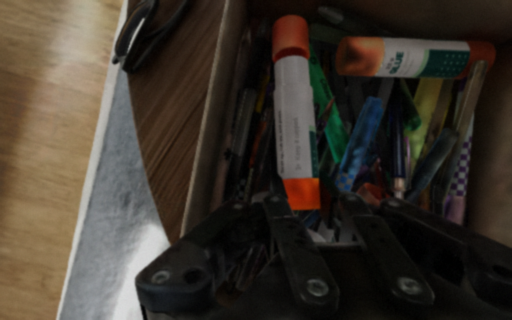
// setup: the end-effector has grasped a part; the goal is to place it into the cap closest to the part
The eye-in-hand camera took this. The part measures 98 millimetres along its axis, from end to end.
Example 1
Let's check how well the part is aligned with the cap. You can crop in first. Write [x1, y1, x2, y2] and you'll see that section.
[160, 0, 350, 190]
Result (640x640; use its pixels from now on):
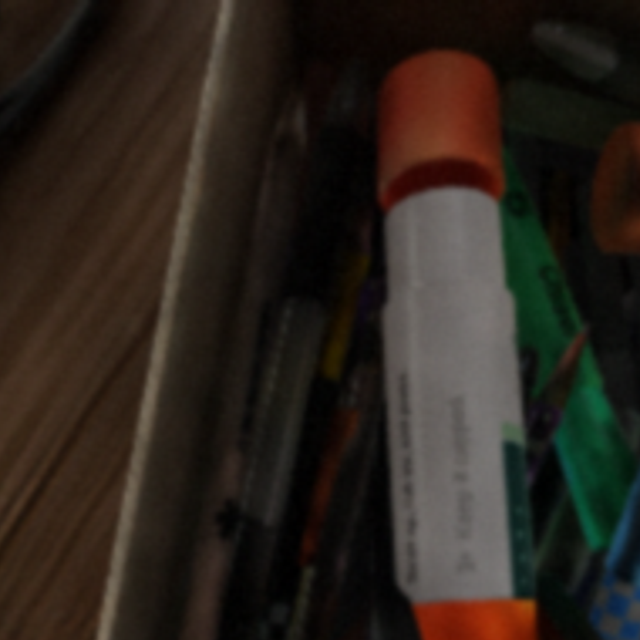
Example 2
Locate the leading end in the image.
(441, 219)
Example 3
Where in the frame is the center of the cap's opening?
(440, 195)
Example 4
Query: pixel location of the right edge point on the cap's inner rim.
(498, 189)
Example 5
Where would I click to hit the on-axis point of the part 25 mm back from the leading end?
(448, 334)
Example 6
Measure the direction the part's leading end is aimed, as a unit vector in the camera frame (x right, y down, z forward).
[-0.04, -0.99, 0.14]
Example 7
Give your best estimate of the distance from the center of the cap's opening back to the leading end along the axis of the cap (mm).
7.5
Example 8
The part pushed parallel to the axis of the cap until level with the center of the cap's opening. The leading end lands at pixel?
(440, 186)
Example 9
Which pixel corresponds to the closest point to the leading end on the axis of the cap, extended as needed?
(442, 227)
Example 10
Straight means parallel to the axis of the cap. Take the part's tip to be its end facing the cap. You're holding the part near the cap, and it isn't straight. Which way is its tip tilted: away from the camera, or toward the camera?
toward
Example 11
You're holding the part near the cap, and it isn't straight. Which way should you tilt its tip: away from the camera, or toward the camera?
away
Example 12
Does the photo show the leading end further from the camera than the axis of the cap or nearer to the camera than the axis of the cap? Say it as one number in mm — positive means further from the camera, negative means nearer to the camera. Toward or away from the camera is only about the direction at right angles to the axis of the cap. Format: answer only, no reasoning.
-3.1
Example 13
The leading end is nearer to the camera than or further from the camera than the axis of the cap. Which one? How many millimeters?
3.1 mm nearer
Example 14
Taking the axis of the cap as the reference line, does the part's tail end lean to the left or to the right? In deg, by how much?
1° right
